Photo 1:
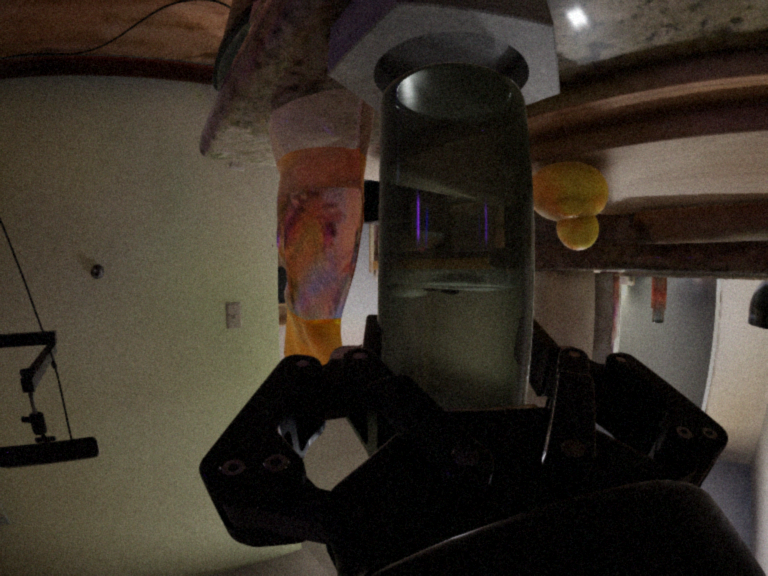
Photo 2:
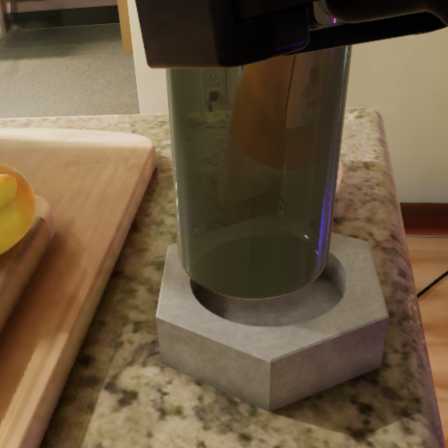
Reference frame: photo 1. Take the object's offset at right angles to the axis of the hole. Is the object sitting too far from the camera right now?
Yes
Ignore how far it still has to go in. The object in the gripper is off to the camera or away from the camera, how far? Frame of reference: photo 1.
Away from the camera, 10.0 mm.
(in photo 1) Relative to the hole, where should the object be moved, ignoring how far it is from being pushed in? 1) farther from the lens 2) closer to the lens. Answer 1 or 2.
2
